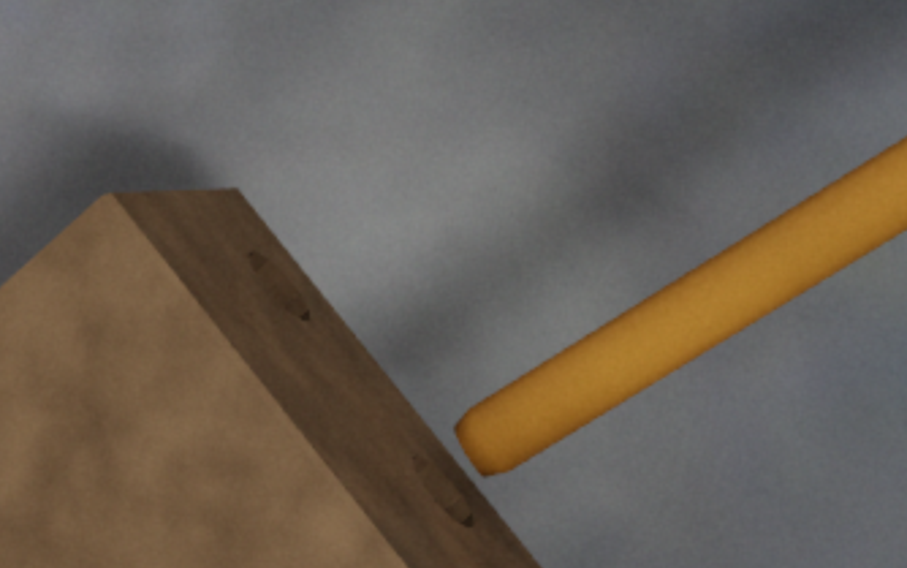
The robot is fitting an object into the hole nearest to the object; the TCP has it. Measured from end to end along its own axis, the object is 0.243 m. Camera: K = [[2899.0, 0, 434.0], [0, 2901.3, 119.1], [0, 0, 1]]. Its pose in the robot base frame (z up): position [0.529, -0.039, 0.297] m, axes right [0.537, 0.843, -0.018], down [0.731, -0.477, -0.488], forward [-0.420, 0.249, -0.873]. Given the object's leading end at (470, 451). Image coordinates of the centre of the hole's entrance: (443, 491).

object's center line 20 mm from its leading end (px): (665, 331)
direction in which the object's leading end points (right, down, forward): [-0.84, 0.53, 0.12]
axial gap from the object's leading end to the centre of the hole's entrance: 3.2 mm
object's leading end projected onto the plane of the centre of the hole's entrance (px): (443, 474)
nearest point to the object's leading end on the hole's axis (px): (470, 468)

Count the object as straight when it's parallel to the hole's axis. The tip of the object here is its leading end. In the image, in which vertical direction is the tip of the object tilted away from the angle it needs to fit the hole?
Up

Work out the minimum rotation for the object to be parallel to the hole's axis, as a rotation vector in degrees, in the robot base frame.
[7, -3, 6]

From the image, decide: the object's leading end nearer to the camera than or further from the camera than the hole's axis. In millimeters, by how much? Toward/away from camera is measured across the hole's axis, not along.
further, 3.4 mm

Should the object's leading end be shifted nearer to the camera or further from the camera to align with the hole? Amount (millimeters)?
nearer, 3.4 mm

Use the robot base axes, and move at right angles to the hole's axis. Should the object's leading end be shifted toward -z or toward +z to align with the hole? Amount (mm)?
+z, 2.5 mm

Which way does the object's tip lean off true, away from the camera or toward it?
Toward

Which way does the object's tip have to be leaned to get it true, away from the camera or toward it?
Away

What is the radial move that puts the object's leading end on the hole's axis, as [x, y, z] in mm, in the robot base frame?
[2.2, -1.3, 2.5]

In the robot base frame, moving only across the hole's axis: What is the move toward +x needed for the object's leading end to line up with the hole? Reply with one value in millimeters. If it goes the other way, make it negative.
+2.2
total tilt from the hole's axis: 9.9°
